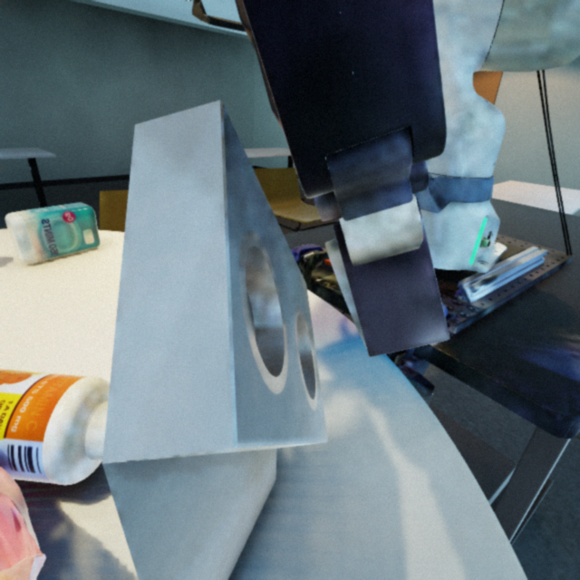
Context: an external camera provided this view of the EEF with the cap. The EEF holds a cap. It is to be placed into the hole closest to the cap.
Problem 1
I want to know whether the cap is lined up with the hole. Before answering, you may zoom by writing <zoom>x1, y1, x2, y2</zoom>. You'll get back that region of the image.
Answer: <zoom>200, 210, 410, 420</zoom>
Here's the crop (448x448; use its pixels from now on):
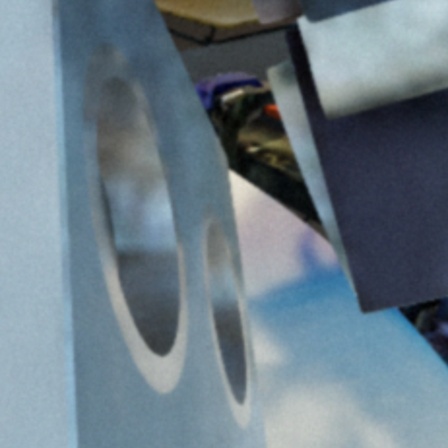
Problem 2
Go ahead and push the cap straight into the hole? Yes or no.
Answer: No. Tilt the cap's tail end 11° down in the image and 2° away from the camera, pivoting on its leading end. Move the cap 10.9 mm toward the camera. Then slide it straight in.
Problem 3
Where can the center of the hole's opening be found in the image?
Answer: [144, 214]
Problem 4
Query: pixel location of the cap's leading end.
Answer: [313, 183]
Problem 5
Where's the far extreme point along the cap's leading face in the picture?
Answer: [318, 181]
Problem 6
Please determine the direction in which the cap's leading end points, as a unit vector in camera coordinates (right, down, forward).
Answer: [-0.91, 0.37, 0.19]
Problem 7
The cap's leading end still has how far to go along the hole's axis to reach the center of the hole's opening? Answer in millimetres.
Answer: 24.8 mm
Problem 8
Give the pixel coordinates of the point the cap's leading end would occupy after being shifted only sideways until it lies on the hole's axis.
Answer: [312, 183]
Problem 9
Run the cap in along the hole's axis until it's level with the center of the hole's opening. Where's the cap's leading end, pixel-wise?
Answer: [159, 211]
